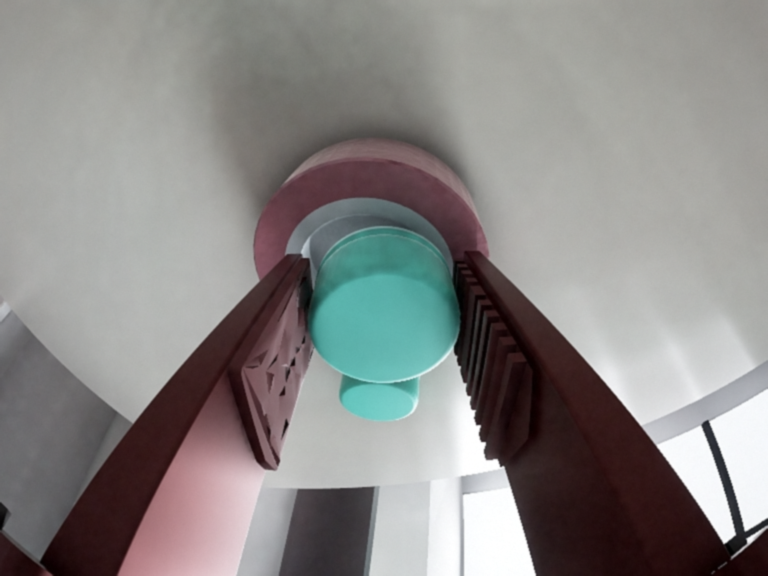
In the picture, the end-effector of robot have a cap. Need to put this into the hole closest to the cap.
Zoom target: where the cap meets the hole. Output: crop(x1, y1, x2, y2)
crop(220, 160, 490, 430)
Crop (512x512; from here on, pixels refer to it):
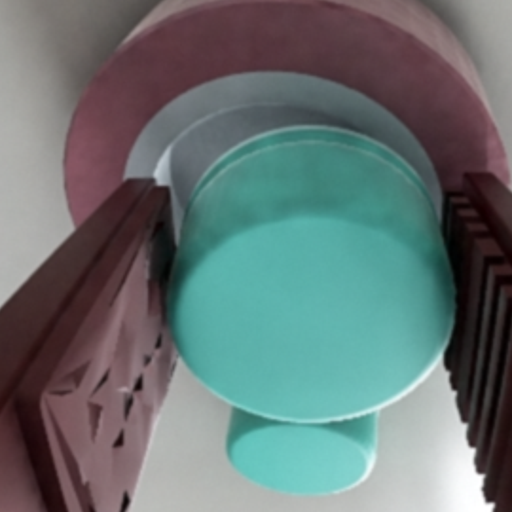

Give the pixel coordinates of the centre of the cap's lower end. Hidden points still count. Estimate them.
x=310, y=244

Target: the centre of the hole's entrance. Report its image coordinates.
x=279, y=222

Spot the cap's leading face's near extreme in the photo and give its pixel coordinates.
x=330, y=126

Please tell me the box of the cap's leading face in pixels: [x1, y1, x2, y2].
[183, 125, 437, 339]

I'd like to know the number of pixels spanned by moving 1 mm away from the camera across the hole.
5.8

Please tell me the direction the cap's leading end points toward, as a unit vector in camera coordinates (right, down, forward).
[-0.01, -0.55, 0.84]

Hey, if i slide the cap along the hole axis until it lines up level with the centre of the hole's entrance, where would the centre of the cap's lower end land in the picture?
x=313, y=223

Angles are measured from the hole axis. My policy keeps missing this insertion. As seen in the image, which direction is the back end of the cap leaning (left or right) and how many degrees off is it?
Right, 4 degrees

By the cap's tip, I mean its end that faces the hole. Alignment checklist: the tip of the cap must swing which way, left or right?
right

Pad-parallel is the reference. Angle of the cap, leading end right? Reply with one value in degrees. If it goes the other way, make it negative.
0

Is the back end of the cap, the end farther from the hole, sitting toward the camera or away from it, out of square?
Toward the camera

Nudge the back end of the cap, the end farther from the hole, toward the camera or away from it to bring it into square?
Away from it

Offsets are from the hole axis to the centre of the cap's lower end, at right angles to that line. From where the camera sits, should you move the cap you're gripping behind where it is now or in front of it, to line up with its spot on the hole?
Behind

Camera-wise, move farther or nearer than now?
Farther
